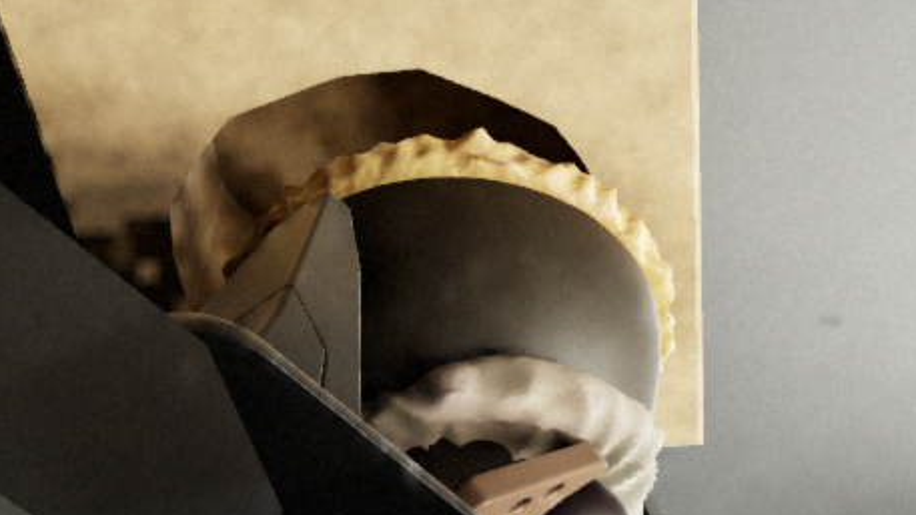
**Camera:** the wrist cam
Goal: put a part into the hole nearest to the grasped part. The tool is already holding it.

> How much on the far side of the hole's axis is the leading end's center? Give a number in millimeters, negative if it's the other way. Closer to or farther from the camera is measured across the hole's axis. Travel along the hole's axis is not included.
+4

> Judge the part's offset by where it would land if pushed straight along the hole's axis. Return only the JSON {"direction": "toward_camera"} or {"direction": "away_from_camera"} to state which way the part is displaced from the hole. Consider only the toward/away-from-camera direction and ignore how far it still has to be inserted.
{"direction": "away_from_camera"}

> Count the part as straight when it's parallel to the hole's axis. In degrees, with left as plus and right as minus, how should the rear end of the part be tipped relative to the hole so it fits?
+2°

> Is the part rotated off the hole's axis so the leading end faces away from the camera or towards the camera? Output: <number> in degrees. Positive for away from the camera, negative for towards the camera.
+1
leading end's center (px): [448, 306]
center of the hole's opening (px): [391, 257]
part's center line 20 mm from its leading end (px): [451, 410]
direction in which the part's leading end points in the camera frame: [0.02, -0.54, 0.84]
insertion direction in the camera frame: [0.06, -0.56, 0.83]
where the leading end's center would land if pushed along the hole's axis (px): [449, 279]
